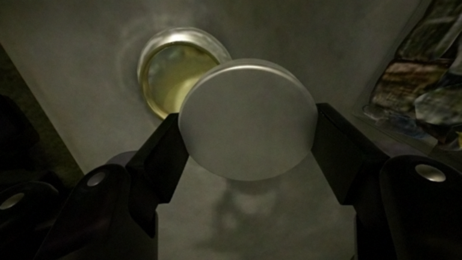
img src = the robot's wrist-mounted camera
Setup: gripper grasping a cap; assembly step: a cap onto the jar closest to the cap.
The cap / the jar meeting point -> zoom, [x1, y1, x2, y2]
[120, 0, 380, 260]
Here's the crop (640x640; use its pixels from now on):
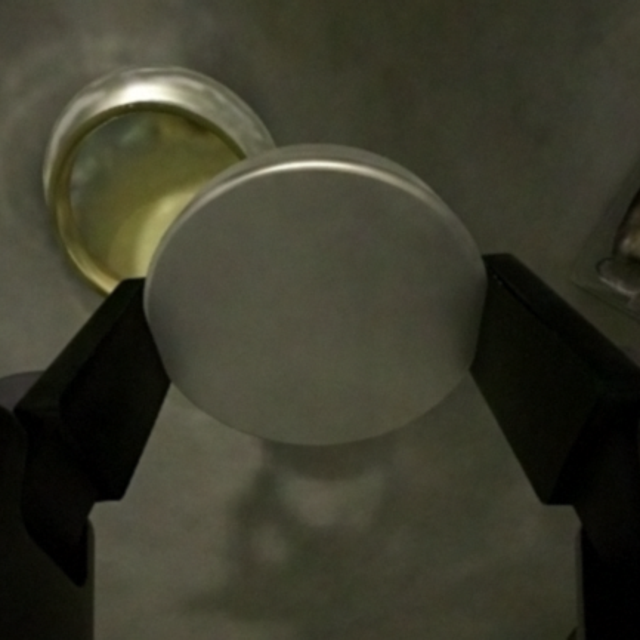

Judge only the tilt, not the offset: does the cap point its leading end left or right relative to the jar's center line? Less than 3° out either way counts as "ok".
right

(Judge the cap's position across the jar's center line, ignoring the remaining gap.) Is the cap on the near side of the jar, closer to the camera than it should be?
No

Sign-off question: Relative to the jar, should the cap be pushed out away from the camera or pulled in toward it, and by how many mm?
In toward the camera, 10 mm

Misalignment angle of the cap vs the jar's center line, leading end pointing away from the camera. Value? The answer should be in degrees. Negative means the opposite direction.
-6

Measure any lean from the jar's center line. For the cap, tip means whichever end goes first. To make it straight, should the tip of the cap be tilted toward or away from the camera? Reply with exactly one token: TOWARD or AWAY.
AWAY
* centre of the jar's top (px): [162, 224]
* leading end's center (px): [309, 303]
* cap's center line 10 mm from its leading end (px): [309, 330]
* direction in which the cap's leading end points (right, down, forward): [0.08, -0.56, 0.82]
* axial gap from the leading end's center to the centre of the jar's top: 37 mm
